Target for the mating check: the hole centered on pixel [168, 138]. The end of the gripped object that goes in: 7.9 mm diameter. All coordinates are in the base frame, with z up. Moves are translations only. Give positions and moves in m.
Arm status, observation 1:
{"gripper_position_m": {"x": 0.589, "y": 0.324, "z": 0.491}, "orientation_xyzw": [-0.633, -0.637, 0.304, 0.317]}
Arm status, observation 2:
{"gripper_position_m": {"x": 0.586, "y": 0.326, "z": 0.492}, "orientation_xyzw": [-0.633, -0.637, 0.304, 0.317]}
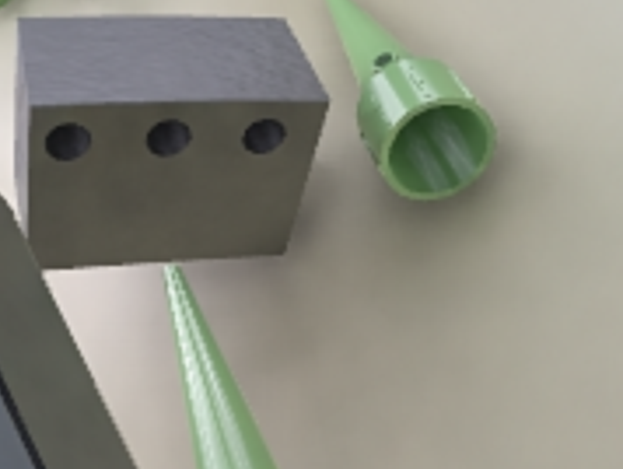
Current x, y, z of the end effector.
{"x": 0.586, "y": 0.326, "z": 0.492}

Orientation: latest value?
[-0.633, -0.637, 0.304, 0.317]
